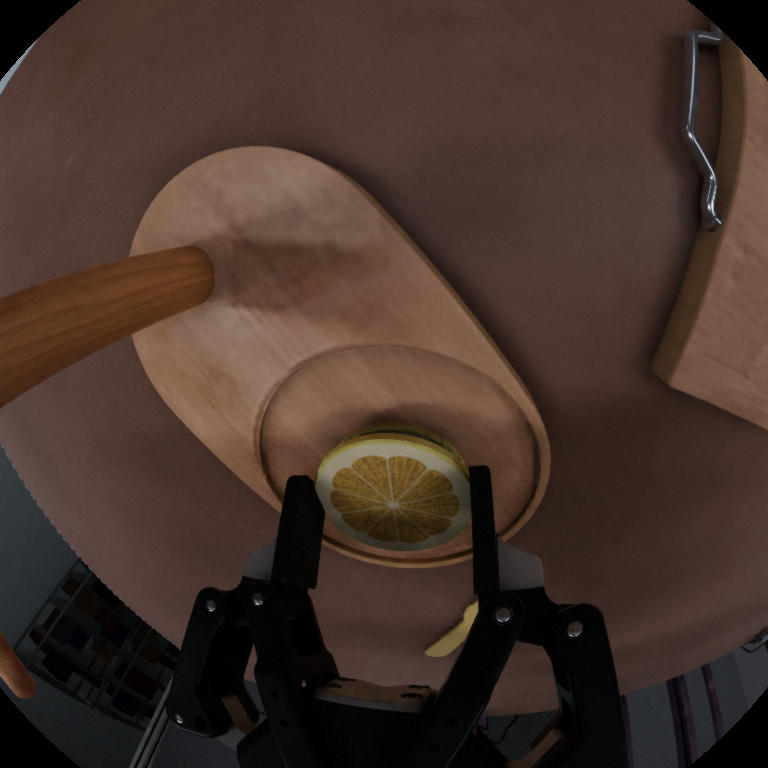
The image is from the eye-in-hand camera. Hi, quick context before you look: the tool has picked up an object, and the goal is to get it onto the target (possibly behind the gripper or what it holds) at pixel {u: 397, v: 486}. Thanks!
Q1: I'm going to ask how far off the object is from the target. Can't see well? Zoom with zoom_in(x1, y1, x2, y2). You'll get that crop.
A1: zoom_in(240, 280, 540, 580)
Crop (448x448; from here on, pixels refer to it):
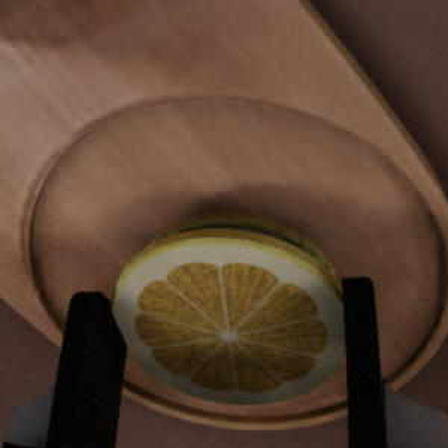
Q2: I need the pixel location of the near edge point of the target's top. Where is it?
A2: [250, 223]
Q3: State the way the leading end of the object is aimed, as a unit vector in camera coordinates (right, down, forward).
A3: [0.16, -0.46, 0.88]
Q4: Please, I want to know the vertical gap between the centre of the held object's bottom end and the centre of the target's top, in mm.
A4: 15
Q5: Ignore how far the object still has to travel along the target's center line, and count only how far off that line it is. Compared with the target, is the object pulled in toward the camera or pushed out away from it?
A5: Pulled in
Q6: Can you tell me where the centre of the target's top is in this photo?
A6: [234, 308]
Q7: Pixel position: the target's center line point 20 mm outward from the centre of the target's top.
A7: [223, 363]
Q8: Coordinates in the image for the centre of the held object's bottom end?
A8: [231, 323]
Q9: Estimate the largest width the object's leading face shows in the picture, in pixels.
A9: 239
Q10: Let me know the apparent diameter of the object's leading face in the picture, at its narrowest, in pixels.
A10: 163
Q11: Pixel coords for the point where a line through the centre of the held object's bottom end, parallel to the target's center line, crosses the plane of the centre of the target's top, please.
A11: [238, 284]
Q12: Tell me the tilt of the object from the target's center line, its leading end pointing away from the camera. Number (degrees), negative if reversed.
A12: 0
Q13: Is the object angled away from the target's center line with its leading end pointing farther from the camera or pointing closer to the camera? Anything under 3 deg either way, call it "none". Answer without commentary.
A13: none
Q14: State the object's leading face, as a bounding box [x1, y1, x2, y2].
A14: [115, 226, 351, 393]
